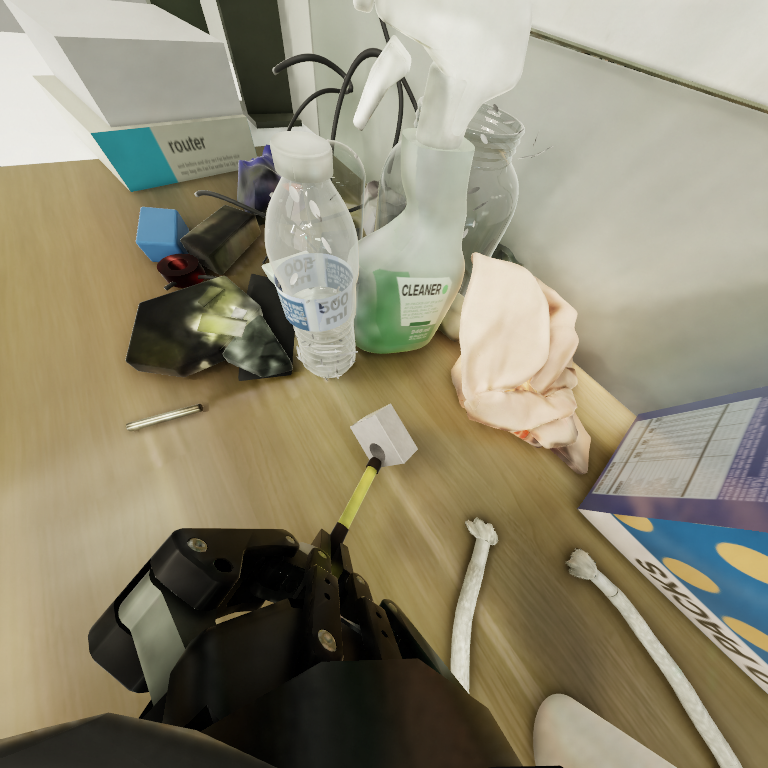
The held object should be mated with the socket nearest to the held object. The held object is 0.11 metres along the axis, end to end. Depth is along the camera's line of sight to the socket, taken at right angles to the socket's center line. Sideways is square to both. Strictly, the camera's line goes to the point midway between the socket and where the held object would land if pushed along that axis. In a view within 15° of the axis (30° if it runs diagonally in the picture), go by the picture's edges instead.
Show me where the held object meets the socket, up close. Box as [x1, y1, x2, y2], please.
[320, 420, 420, 520]
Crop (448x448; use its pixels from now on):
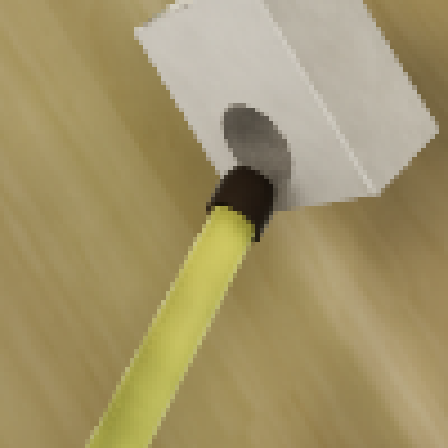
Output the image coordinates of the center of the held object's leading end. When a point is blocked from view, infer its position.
[254, 182]
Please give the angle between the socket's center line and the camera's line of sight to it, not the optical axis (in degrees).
58°
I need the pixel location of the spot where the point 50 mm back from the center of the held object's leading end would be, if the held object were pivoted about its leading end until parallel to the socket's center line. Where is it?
[44, 371]
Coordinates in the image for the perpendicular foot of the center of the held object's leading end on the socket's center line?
[244, 154]
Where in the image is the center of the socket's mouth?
[256, 144]
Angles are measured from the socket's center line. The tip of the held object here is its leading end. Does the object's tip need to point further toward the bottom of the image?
Yes
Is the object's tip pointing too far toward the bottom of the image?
No
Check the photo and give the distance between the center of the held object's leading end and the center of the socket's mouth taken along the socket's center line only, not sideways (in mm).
3.4 mm
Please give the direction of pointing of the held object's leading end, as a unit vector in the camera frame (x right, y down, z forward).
[0.48, -0.58, 0.66]
